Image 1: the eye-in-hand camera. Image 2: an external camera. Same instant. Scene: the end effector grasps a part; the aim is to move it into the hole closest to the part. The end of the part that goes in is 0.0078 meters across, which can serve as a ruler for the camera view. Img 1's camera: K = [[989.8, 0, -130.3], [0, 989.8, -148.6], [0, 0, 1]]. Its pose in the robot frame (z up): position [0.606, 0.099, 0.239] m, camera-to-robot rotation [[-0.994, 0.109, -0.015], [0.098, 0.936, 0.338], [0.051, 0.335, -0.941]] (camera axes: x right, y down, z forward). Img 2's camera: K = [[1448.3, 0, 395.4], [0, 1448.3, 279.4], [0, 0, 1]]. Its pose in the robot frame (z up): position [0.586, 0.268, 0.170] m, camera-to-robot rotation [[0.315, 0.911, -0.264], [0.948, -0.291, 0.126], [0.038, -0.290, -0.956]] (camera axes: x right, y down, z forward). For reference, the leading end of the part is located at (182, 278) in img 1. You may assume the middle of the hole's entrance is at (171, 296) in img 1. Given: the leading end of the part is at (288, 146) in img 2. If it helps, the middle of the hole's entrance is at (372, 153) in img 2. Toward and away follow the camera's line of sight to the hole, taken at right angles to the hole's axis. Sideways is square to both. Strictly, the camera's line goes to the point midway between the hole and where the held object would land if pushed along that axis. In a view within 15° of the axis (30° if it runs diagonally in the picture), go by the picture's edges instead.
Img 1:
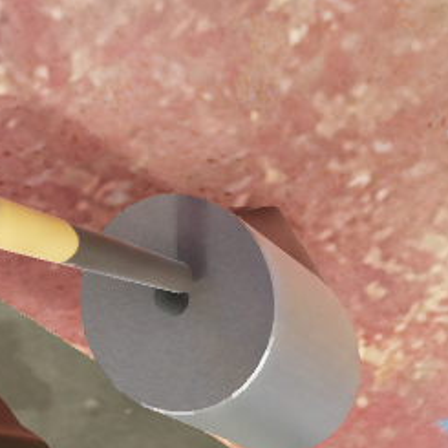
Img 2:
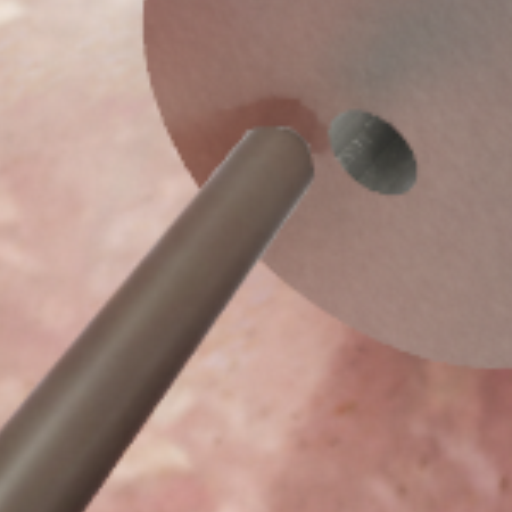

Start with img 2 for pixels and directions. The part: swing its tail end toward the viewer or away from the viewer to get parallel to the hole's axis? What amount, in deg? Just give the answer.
Away, 5 degrees
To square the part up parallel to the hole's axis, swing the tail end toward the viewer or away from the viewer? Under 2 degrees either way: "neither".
Away
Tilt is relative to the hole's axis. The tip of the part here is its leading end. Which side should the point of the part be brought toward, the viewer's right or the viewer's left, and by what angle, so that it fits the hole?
The viewer's right, 5°
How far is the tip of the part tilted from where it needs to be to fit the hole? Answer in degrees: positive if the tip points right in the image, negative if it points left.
-5°
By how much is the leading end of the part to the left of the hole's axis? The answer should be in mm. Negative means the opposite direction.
5.5
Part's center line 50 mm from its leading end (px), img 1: (64, 241)
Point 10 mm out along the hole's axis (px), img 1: (152, 285)
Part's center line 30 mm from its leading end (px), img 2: (92, 401)
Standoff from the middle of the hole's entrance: 4.4 mm
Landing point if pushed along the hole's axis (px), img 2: (317, 116)
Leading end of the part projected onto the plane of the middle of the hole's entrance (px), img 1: (190, 283)
